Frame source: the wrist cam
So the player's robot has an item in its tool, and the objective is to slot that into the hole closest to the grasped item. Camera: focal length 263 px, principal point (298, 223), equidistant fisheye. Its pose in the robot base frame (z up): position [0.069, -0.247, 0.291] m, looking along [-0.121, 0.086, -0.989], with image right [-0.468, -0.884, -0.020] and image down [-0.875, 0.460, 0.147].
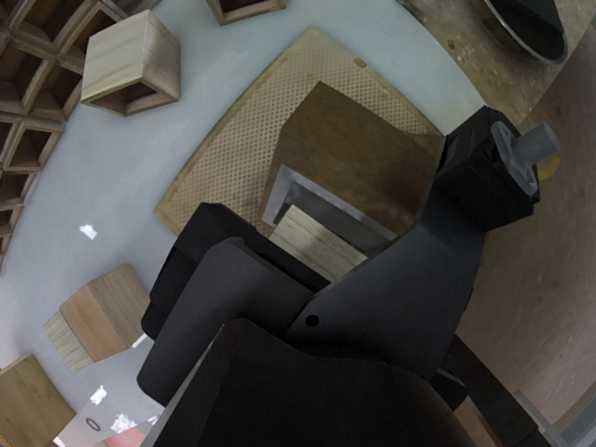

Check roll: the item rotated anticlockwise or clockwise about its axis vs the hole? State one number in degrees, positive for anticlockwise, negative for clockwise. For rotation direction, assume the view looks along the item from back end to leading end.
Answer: 0
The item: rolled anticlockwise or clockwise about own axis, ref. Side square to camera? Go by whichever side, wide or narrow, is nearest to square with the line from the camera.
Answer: clockwise
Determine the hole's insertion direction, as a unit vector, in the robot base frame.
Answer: [0.46, -0.75, -0.47]
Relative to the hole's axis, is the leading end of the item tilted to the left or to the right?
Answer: right
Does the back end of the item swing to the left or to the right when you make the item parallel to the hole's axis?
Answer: right
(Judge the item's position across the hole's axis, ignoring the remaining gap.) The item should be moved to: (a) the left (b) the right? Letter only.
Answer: a
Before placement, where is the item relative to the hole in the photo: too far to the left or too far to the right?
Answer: It's too far to the right.
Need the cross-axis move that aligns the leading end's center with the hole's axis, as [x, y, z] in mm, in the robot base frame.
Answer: [4.6, 1.0, 2.8]
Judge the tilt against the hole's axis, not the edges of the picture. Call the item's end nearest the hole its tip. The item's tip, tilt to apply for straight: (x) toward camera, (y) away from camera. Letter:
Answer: y
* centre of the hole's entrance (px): (332, 236)
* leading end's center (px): (329, 254)
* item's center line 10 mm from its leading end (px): (321, 265)
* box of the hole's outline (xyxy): [272, 180, 413, 271]
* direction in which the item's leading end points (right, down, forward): [0.54, -0.79, 0.30]
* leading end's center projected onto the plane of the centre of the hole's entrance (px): (335, 240)
